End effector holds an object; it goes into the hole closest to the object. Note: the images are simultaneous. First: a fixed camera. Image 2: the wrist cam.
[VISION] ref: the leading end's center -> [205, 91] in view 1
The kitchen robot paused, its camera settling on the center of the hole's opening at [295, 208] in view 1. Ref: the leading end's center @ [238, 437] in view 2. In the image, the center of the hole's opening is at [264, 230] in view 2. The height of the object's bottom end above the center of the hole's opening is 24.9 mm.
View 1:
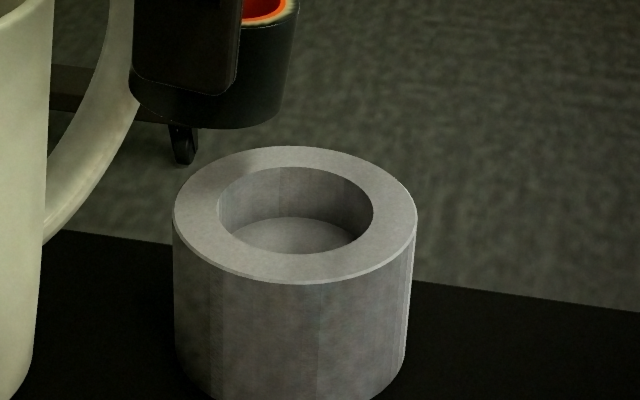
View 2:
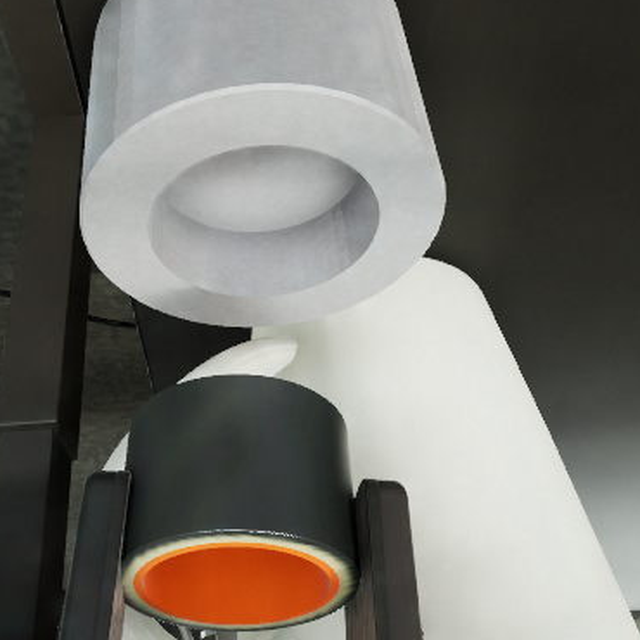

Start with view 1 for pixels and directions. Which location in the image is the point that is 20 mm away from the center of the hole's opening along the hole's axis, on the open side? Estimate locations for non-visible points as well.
[297, 135]
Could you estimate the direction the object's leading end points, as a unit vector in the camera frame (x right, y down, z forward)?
[-0.17, 0.84, 0.52]
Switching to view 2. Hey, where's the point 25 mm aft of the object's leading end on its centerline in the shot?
[236, 586]
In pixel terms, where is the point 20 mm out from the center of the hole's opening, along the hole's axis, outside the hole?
[273, 335]
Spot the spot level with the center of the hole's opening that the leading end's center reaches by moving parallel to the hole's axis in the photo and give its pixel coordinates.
[231, 313]
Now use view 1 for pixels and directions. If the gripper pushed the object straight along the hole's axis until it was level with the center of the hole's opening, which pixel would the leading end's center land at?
[206, 181]
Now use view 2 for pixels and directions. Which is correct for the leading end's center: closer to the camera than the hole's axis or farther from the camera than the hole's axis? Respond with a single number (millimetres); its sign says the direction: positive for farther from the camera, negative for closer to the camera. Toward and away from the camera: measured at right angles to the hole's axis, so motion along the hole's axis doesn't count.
+23
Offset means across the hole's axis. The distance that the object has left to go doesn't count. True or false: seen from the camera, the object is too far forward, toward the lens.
False
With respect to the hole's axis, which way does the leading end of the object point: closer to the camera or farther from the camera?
farther
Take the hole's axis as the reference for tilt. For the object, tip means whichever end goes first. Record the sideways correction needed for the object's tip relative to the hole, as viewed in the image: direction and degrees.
Left, 3°
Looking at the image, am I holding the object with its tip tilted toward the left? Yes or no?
No
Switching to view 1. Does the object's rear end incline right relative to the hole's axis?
yes
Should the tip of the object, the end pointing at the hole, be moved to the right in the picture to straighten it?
Yes
